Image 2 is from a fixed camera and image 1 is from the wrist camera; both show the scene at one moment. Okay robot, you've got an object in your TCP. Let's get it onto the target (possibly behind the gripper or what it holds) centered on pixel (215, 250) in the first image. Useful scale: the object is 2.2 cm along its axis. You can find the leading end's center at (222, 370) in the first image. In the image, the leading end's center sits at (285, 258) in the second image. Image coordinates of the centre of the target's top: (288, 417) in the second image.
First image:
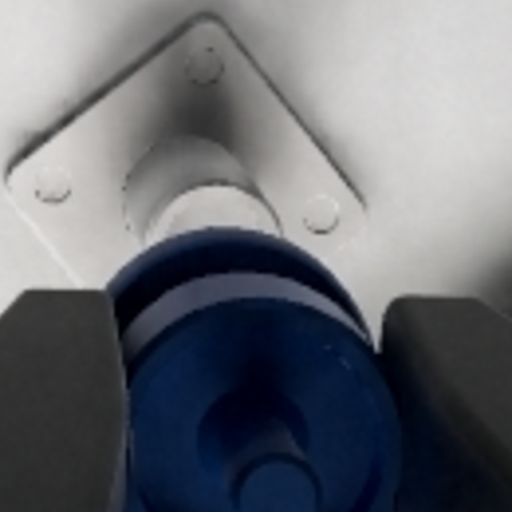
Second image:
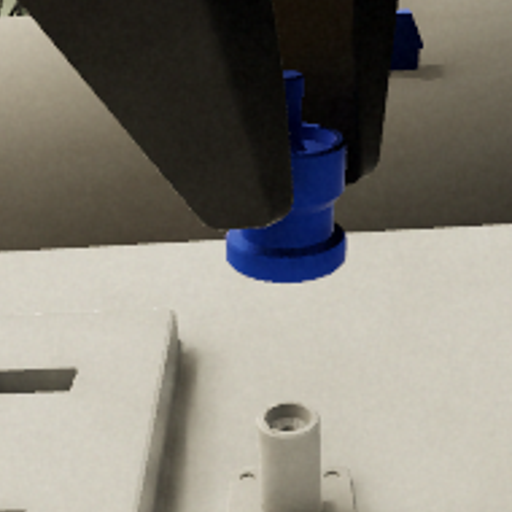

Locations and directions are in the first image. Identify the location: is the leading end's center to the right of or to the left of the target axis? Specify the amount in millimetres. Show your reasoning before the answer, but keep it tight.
Leading end at (222, 370), target at (215, 250)
Gap along the axis ≈ 21.7 mm
Pushed straight on, it lands at (176, 272)
Its miss has a component of 38.9 px to the left
Scale that way ≈ 17.07 px/mm
Offset = 38.9 / 17.07 = 2.3 mm
=> 2.3 mm left
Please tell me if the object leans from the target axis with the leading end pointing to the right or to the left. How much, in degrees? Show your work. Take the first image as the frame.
Leading end at (222, 370)
20 mm back along its center line: (271, 484)
If it were straight, that would be at (282, 500)
The difference has a component of 11.6 px to the left
At about 24.27 px/mm, that's 11.6 / 24.27 = 0.5 mm
Its rear end leans asin(0.5 / 20) = 1° that way, so its leading end points to the right
=> 1° right
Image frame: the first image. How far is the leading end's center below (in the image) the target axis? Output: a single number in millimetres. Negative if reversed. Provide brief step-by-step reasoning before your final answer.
Leading end at (222, 370), target at (215, 250)
Gap along the axis ≈ 21.7 mm
Pushed straight on, it lands at (176, 272)
Its miss has a component of 21.6 px toward the bottom of the picture
Scale that way ≈ 16.82 px/mm
Offset = 21.6 / 16.82 = 1.3 mm
=> 1.3
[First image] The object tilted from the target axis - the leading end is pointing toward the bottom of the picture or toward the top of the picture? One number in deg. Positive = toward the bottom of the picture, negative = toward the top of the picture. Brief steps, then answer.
Leading end at (222, 370)
20 mm back along its center line: (271, 484)
If it were straight, that would be at (282, 500)
The difference has a component of 15.6 px toward the top of the picture
At about 23.57 px/mm, that's 15.6 / 23.57 = 0.7 mm
Its rear end leans asin(0.7 / 20) = 2° that way, so its leading end points toward the bottom of the picture
=> 2
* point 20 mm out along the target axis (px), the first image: (264, 336)
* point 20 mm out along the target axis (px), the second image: (283, 280)
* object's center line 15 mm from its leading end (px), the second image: (286, 137)
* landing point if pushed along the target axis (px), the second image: (290, 406)
